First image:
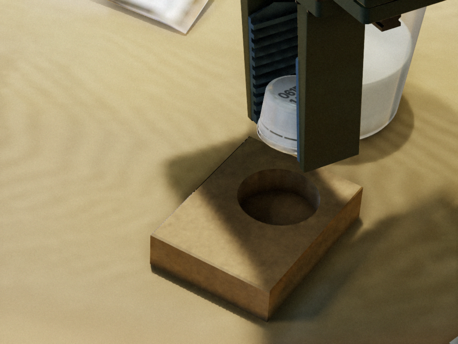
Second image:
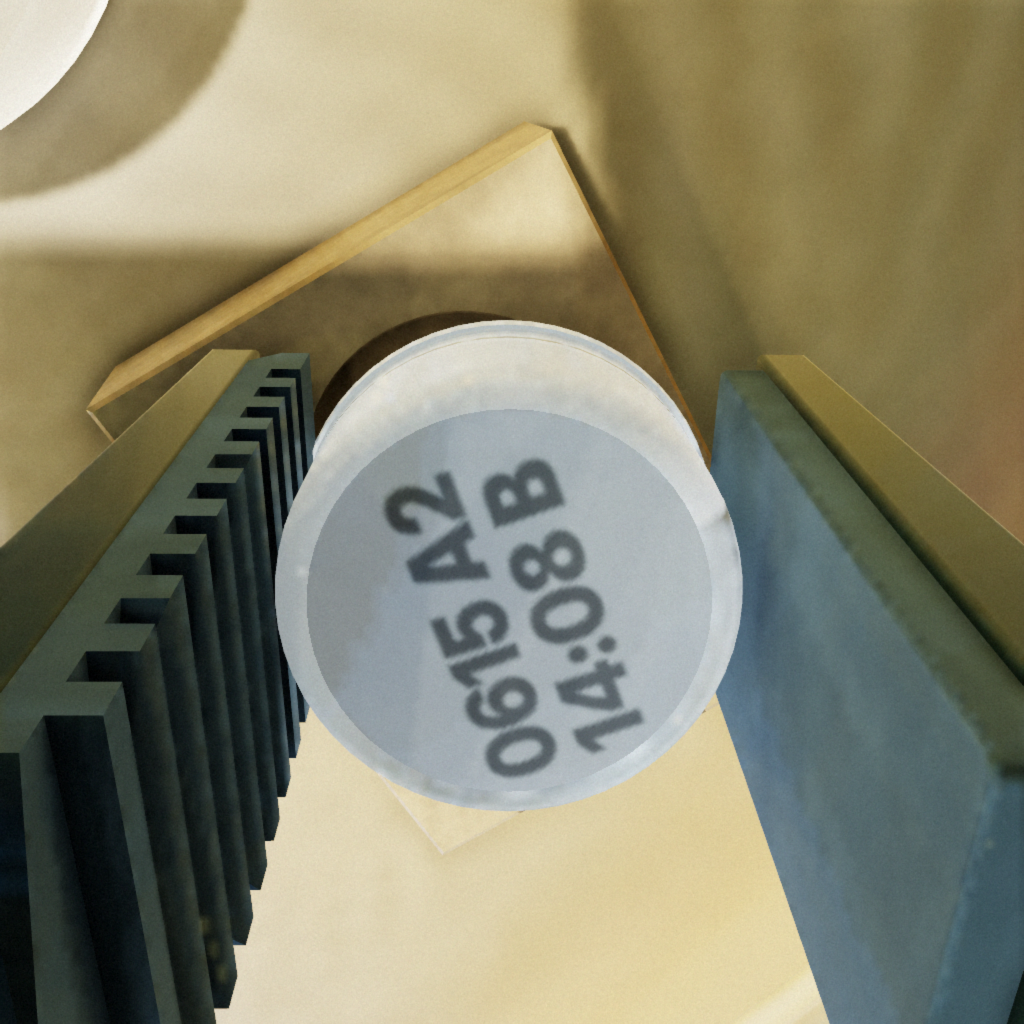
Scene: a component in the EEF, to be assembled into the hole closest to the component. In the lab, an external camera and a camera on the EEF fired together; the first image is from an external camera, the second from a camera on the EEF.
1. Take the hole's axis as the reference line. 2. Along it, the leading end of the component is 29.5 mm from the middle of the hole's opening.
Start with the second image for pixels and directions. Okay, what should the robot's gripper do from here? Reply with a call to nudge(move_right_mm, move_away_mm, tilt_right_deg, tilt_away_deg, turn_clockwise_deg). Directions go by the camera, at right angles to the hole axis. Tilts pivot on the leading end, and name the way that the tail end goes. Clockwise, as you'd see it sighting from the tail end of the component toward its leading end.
nudge(-2.1, 5.7, 5, 11, 0)
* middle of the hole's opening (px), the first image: [278, 196]
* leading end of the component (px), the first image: [297, 136]
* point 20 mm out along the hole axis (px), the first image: [281, 158]
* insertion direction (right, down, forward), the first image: [-0.04, 0.74, 0.67]
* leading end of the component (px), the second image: [506, 523]
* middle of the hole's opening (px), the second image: [460, 461]
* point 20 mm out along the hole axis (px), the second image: [485, 541]
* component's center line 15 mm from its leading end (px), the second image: [508, 584]
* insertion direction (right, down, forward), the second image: [-0.16, -0.40, 0.90]
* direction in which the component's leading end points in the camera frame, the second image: [-0.02, -0.26, 0.97]
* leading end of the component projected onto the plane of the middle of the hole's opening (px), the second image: [463, 408]
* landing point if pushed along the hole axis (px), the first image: [292, 192]
